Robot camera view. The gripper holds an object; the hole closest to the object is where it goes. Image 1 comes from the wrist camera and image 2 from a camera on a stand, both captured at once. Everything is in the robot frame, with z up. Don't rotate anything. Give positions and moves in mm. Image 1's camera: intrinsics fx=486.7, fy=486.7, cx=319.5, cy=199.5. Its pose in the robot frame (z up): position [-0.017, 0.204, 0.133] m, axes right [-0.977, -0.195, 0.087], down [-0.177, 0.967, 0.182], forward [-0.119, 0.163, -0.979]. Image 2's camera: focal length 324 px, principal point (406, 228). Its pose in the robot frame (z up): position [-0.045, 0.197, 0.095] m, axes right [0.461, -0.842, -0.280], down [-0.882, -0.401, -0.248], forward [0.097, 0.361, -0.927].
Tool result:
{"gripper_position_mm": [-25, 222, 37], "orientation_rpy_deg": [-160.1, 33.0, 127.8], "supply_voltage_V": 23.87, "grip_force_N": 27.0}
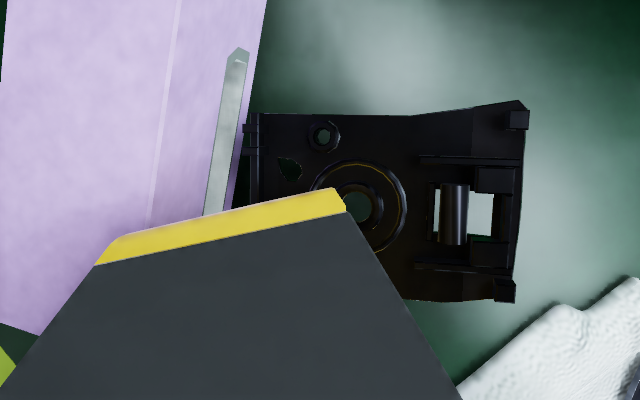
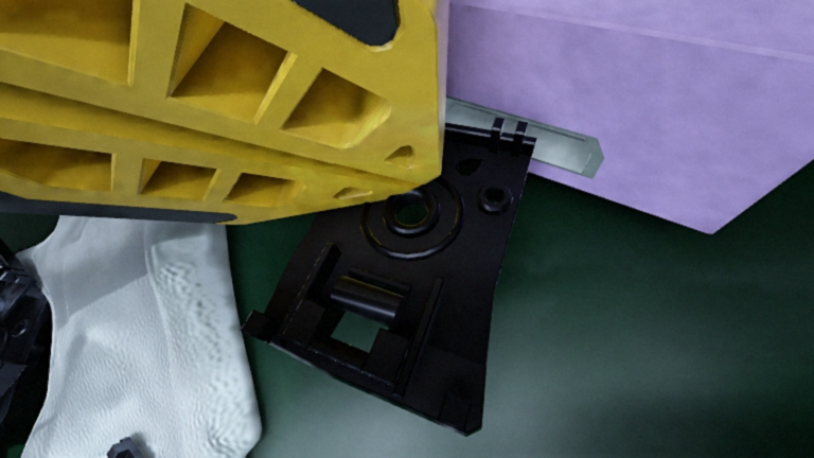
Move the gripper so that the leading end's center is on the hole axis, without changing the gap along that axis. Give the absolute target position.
[-27, 212, 30]
